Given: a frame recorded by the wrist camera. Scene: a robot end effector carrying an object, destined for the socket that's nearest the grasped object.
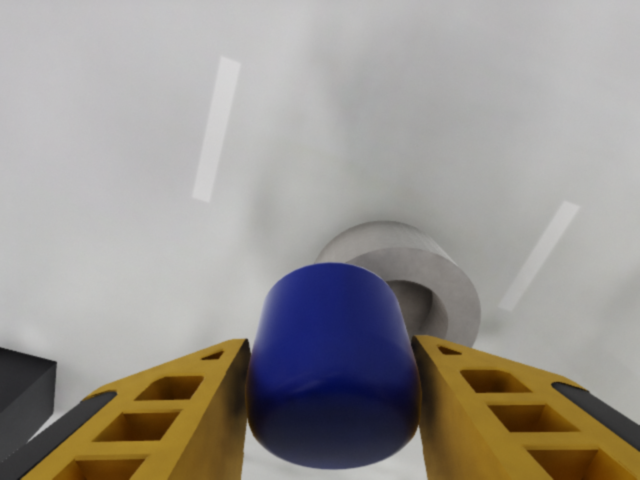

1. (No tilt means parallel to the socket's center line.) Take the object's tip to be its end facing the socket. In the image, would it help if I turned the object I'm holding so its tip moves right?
No

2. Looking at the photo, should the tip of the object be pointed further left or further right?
It should be pointed further left.

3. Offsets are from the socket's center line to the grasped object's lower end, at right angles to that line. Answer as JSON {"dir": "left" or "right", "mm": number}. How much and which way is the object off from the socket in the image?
{"dir": "left", "mm": 21.1}

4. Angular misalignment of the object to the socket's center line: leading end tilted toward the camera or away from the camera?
toward

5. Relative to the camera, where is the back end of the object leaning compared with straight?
Away from the camera

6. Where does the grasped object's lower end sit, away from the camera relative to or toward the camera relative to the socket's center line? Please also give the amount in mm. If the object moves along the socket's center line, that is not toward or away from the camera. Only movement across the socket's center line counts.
toward, 26.5 mm

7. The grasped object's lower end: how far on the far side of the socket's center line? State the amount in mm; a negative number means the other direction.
-26.5

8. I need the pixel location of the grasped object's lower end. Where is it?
[330, 313]

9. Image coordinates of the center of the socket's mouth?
[393, 328]

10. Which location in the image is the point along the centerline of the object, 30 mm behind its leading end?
[332, 401]

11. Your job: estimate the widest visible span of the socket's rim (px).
110 px

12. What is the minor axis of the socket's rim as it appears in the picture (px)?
90 px

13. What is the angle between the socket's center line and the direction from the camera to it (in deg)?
38 deg

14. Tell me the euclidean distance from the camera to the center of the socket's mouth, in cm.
13.8 cm

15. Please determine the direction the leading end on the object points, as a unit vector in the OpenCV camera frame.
[0.01, -0.53, 0.85]

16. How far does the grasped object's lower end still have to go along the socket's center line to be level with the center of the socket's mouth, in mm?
20.3 mm

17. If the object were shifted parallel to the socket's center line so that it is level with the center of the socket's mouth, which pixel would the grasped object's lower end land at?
[328, 283]

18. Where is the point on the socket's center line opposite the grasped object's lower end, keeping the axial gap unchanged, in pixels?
[405, 364]
